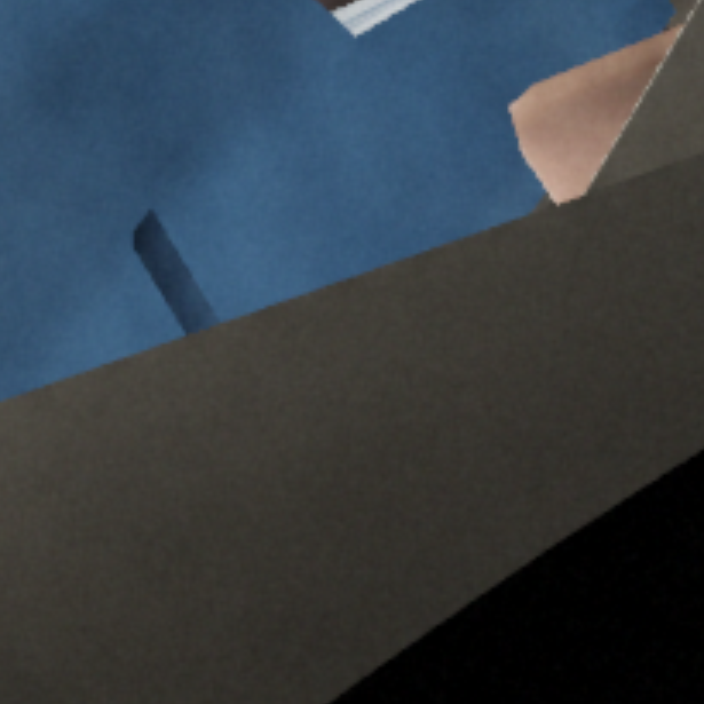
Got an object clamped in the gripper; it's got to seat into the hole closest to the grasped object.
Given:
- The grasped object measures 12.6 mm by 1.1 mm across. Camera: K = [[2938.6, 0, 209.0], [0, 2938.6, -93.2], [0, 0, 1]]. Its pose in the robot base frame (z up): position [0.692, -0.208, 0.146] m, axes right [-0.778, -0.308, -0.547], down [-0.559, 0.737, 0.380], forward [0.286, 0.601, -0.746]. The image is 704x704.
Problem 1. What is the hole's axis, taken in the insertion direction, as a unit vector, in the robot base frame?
[0.52, 0.85, 0.00]
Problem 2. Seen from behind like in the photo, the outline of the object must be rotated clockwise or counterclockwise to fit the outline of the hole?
clockwise
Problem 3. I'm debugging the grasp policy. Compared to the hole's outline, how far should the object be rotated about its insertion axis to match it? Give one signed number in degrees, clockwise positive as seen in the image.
12°
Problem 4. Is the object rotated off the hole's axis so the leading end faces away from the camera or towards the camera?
Towards
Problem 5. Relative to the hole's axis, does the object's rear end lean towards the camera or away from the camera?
Away
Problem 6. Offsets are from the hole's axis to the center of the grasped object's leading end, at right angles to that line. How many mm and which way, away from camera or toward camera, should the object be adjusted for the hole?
2 mm away from the camera.
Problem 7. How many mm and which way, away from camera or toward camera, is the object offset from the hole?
2 mm toward the camera.
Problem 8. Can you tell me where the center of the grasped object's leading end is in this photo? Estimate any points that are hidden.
[570, 228]
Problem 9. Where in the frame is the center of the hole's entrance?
[215, 348]
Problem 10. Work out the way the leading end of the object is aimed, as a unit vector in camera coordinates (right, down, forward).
[-0.77, 0.35, 0.54]
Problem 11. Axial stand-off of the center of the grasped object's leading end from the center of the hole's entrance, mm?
23 mm
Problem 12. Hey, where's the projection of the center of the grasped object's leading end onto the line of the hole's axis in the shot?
[596, 211]
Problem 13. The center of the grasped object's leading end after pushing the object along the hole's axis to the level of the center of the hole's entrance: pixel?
[187, 365]
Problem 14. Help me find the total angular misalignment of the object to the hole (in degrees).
9°
